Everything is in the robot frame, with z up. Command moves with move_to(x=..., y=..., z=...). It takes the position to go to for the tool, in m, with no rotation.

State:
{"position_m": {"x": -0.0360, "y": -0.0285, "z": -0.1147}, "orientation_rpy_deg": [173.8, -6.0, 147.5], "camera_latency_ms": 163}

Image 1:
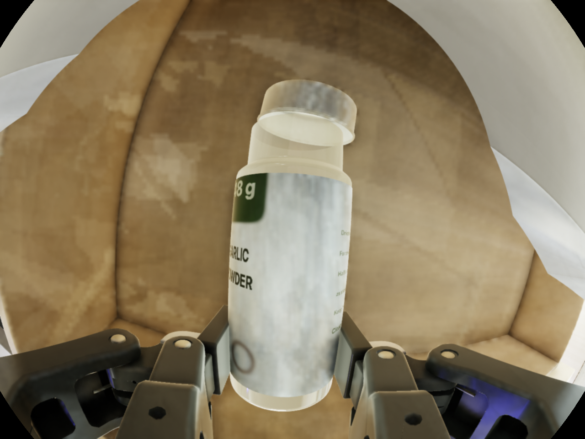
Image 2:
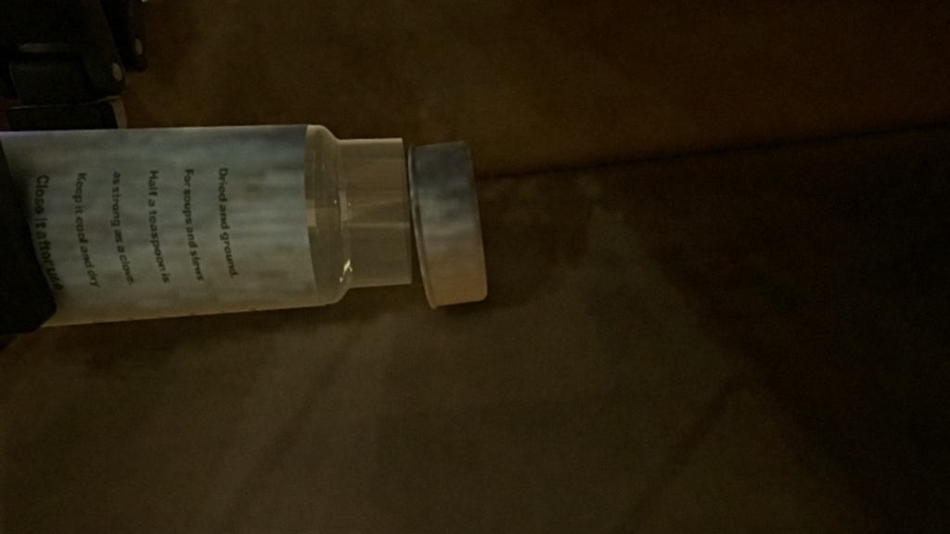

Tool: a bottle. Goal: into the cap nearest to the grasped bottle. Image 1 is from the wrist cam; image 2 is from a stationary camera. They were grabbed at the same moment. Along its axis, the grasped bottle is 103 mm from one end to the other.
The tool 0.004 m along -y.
move_to(x=-0.0360, y=-0.0325, z=-0.1147)
